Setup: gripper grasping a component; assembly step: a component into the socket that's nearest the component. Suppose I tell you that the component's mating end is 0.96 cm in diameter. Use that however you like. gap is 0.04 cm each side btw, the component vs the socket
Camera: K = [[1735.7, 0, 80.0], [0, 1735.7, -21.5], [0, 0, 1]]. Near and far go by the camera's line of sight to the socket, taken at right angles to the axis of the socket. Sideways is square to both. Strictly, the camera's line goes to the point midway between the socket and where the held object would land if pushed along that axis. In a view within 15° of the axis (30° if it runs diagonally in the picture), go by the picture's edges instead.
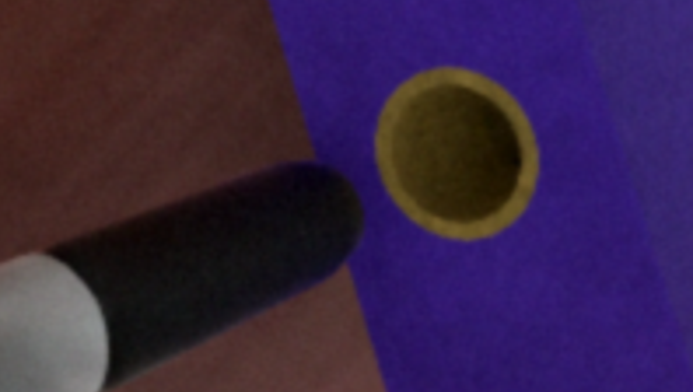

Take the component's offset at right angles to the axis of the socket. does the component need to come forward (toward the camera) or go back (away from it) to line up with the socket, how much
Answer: forward, 7.6 mm
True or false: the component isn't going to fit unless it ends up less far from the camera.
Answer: True
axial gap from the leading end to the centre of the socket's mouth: 7.2 mm
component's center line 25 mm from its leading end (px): (96, 310)
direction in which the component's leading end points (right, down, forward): [0.69, -0.17, 0.70]
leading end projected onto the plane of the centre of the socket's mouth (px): (373, 188)
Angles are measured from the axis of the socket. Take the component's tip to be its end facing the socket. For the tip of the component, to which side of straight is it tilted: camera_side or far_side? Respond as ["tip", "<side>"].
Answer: ["tip", "camera_side"]
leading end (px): (328, 208)
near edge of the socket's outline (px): (514, 127)
